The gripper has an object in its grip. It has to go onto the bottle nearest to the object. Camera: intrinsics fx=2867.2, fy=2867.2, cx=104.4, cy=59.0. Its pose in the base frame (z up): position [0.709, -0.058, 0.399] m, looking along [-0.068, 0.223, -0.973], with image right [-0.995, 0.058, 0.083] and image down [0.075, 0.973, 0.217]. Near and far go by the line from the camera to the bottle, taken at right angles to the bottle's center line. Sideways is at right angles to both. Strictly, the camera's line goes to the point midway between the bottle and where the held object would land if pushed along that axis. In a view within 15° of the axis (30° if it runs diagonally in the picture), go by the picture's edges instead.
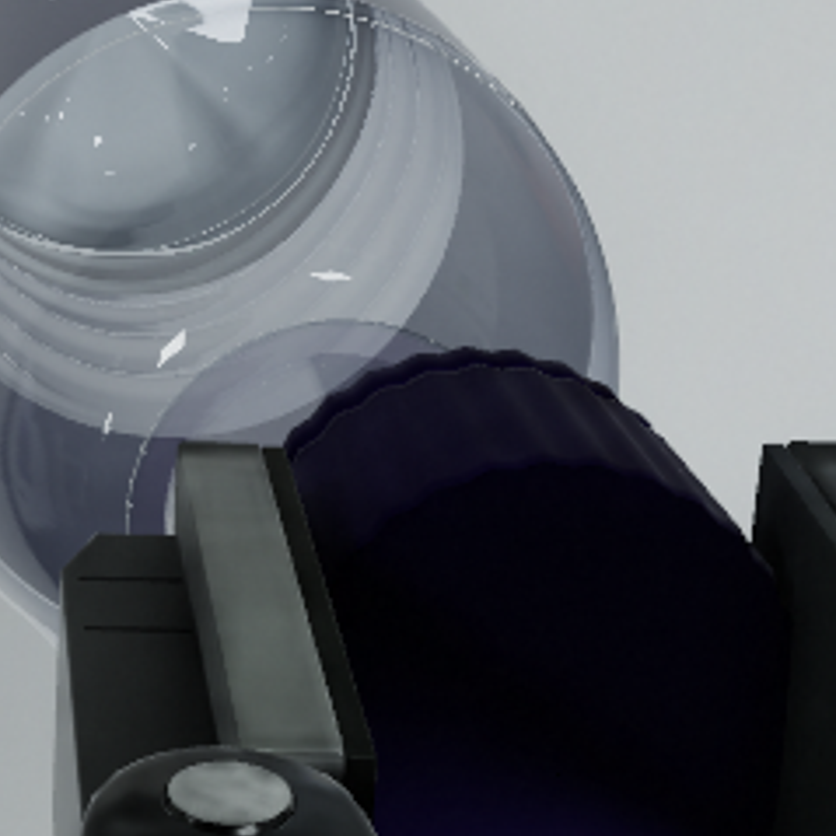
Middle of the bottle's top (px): (335, 523)
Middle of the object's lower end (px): (465, 572)
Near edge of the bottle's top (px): (248, 343)
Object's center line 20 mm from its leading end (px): (529, 686)
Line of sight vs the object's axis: 21°
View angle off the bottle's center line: 24°
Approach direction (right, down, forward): [-0.08, -0.22, 0.97]
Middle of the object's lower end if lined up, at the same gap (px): (412, 702)
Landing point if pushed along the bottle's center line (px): (380, 409)
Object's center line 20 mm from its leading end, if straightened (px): (538, 710)
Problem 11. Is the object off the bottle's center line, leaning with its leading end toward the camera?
No
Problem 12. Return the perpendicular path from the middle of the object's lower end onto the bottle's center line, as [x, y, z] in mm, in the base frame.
[3.7, 8.6, 0.0]
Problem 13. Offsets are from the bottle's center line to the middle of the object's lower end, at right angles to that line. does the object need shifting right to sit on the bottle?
no
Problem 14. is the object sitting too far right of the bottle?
yes
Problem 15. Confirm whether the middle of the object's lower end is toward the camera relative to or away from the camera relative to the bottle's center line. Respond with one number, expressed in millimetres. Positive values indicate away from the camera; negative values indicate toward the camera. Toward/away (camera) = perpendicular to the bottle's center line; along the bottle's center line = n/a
-6.6
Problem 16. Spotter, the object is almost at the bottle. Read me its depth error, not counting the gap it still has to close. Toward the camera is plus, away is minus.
+6.6 mm
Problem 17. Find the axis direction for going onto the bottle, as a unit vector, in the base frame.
[0.00, 0.00, -1.00]
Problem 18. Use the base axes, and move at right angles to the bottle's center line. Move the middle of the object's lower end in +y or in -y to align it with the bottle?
+y
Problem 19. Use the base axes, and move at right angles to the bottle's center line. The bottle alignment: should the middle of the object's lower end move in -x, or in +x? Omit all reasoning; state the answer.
+x
